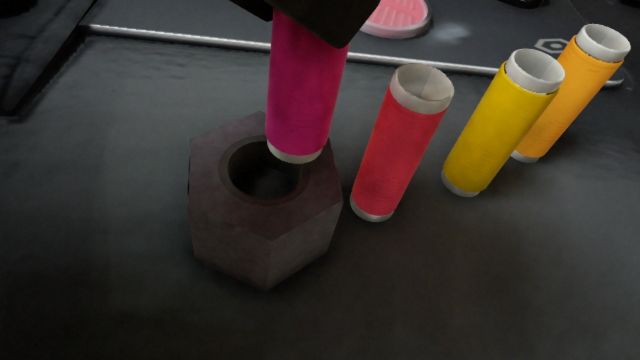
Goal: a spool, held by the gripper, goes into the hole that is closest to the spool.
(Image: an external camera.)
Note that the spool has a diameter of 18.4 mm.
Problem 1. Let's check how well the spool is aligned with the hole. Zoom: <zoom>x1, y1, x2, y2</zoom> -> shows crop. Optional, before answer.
<zoom>140, 30, 390, 280</zoom>
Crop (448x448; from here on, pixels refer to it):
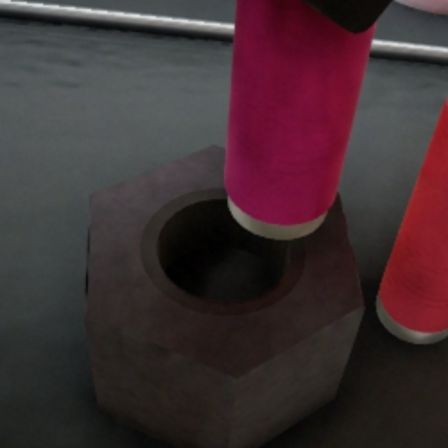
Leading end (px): (277, 203)
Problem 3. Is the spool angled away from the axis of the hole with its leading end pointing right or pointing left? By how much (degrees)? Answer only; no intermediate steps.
0°
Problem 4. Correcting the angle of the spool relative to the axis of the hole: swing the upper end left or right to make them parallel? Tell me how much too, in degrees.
0°
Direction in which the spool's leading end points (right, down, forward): [-0.15, 0.61, 0.77]
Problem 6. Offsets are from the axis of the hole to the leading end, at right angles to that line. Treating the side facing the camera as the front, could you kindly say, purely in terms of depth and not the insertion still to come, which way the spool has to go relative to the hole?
Toward the front
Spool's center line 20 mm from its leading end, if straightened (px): (292, 111)
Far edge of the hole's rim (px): (231, 199)
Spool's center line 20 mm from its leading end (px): (291, 111)
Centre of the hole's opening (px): (224, 247)
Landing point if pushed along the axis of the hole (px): (277, 207)
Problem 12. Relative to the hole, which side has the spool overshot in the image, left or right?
Right
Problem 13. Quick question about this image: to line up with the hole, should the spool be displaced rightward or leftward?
It should be displaced leftward.
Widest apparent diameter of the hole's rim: 134 px
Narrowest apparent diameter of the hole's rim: 102 px
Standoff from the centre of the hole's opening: 0.9 mm
